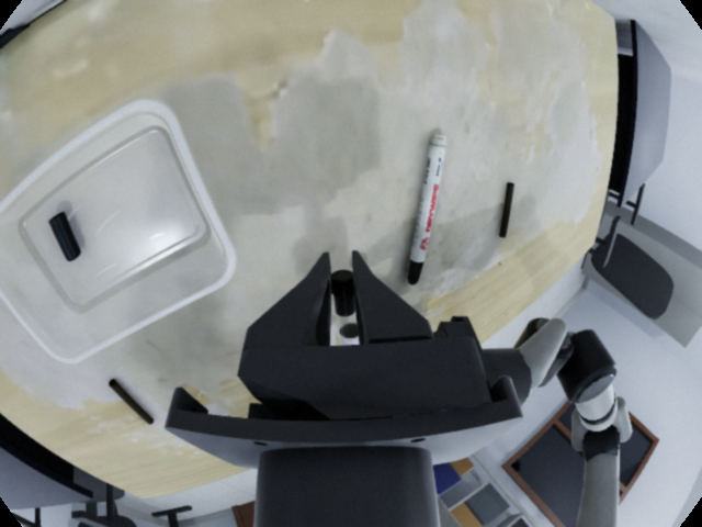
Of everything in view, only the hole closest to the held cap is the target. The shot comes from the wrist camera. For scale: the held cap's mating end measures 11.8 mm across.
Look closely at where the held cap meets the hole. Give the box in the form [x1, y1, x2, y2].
[300, 260, 410, 370]
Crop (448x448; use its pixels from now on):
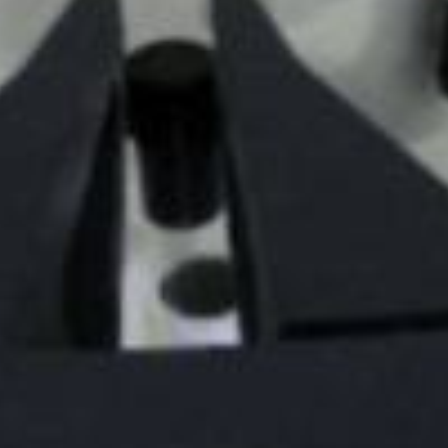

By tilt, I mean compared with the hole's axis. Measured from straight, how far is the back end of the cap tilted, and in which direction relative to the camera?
5.4°, away from the camera

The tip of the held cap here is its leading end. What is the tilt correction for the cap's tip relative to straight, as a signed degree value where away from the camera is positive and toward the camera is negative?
+5.4°

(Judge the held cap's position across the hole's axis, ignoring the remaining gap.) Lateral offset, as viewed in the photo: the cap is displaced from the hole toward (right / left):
Left

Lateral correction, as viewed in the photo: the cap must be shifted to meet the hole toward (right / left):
Right

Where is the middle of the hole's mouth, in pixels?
[206, 285]

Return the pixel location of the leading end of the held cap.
[183, 207]

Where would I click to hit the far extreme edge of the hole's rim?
[202, 257]

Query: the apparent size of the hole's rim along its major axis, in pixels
81

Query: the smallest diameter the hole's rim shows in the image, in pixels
57

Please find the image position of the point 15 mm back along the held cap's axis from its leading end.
[175, 118]

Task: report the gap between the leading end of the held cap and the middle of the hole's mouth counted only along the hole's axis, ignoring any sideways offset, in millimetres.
16.4

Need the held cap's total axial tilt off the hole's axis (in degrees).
5.5
